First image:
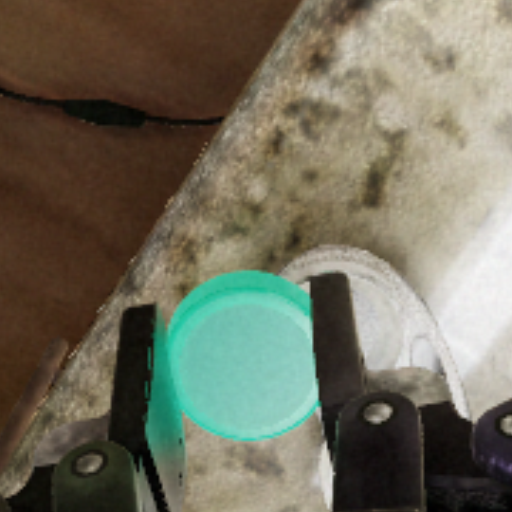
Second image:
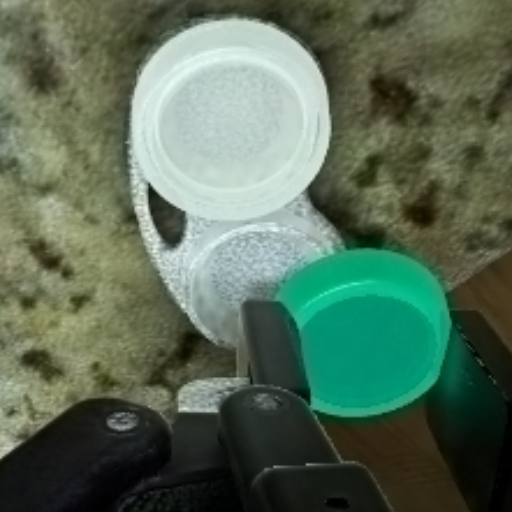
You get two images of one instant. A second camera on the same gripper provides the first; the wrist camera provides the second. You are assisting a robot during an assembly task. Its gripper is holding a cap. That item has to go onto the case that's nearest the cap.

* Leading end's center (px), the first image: (248, 349)
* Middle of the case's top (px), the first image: (337, 338)
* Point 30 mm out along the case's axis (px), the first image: (348, 405)
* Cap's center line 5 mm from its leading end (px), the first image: (248, 360)
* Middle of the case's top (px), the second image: (261, 292)
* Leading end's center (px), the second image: (356, 322)
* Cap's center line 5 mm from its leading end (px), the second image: (360, 340)
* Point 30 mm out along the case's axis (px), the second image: (273, 408)
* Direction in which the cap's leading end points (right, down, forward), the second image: [0.00, -0.62, 0.79]
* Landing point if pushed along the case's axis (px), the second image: (352, 306)
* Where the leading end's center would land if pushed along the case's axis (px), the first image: (249, 340)

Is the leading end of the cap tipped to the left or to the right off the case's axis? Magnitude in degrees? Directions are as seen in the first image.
0°

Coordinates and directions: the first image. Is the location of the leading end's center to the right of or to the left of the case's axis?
Left

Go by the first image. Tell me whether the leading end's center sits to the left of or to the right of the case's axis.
Left
